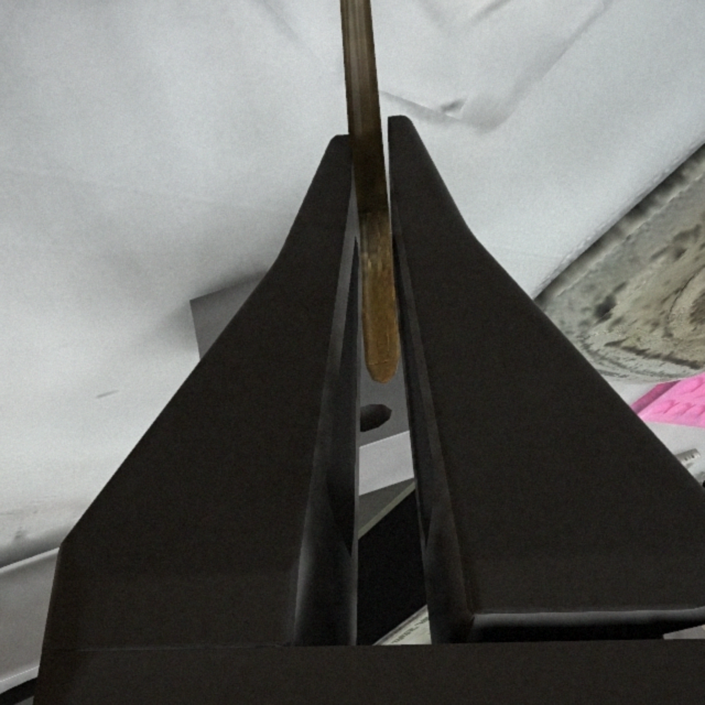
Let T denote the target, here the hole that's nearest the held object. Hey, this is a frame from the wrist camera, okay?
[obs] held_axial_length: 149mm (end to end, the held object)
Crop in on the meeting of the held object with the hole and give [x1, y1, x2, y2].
[300, 290, 470, 460]
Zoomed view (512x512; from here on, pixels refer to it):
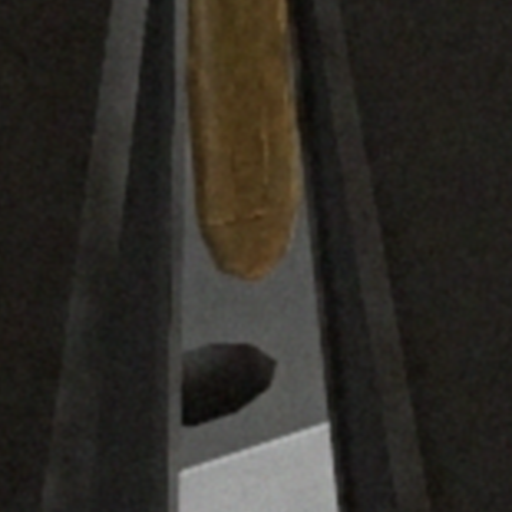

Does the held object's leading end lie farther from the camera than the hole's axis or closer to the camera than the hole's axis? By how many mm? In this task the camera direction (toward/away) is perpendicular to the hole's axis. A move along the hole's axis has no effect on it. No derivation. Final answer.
Closer, 3.4 mm

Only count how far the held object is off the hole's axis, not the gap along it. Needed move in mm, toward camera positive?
-3.4 mm

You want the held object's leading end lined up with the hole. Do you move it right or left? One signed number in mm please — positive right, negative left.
-6.7

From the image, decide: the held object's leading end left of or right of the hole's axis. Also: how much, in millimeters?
Right, 6.7 mm

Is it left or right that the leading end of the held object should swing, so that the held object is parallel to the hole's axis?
Right

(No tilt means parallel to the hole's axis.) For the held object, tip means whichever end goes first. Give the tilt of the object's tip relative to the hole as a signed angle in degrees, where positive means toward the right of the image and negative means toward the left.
-5°
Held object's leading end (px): (253, 271)
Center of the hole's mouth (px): (204, 384)
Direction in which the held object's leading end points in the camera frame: [0.08, 0.53, 0.84]
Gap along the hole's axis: 22.2 mm
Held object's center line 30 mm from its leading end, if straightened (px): (193, 51)
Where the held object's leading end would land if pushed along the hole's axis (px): (287, 394)
